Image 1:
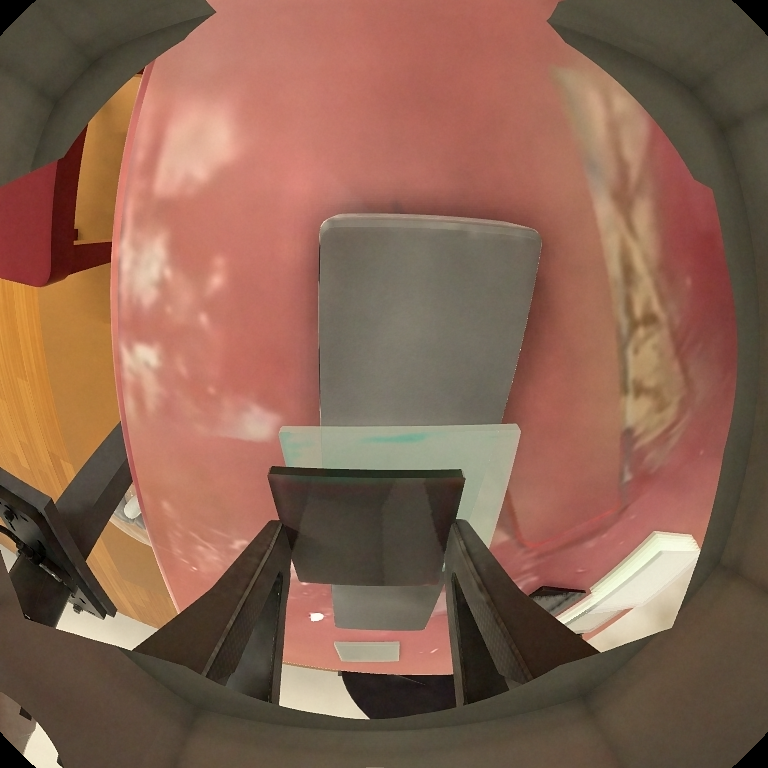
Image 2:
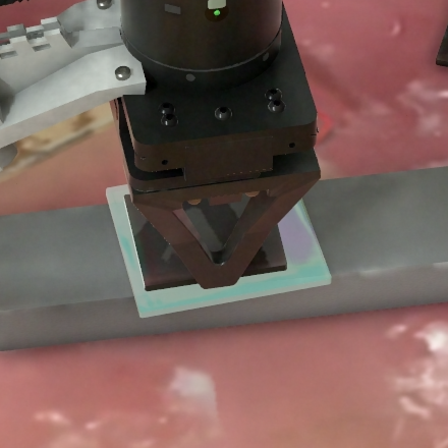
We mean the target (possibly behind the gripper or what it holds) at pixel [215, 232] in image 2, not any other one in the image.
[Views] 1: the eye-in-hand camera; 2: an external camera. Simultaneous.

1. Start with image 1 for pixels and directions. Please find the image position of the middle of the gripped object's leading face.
[367, 535]
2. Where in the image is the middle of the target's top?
[401, 518]
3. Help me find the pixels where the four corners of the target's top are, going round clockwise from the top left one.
[277, 432], [524, 424], [482, 567], [316, 574]
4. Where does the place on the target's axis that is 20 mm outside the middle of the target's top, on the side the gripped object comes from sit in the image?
[405, 569]
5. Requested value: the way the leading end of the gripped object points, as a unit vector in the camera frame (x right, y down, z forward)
[-0.03, -0.49, 0.87]
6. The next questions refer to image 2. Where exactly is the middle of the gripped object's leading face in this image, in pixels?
[206, 235]
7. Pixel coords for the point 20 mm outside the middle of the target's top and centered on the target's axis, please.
[214, 195]
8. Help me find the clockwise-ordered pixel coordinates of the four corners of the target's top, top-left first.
[100, 187], [286, 155], [333, 279], [140, 313]
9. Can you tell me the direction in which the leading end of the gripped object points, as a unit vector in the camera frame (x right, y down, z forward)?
[0.03, 0.72, 0.69]
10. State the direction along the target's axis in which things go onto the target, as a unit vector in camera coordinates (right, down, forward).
[0.03, 0.72, 0.70]
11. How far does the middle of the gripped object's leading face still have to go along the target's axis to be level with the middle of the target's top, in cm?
1.11 cm
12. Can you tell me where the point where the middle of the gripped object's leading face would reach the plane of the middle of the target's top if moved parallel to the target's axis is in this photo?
[206, 255]
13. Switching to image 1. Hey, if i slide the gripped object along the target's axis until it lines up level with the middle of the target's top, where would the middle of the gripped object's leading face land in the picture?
[367, 508]
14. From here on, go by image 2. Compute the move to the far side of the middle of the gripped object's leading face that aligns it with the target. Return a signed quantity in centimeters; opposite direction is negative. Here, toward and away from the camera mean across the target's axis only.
1.21
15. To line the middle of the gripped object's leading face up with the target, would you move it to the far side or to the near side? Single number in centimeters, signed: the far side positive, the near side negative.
1.21
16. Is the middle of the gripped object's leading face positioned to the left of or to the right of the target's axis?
left
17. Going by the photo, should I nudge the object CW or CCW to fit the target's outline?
Nudge it 2° CCW.
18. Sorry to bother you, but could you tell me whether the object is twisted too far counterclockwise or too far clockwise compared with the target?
Clockwise
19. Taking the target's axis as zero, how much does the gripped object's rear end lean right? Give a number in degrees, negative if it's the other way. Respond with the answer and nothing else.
0
